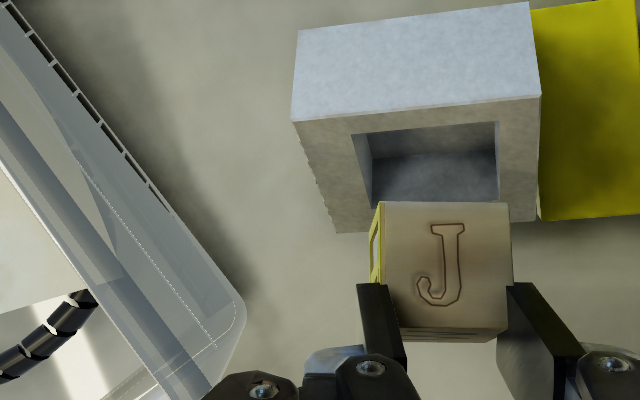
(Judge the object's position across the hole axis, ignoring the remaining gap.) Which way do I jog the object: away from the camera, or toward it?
toward
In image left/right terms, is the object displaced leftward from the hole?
No
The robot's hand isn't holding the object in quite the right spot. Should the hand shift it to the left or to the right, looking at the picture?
It should shift it to the left.
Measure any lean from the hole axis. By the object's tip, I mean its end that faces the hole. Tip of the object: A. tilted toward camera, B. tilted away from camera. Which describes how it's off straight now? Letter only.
A
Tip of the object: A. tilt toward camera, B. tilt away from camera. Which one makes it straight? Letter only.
B
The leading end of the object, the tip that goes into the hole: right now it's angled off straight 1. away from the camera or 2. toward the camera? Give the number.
2
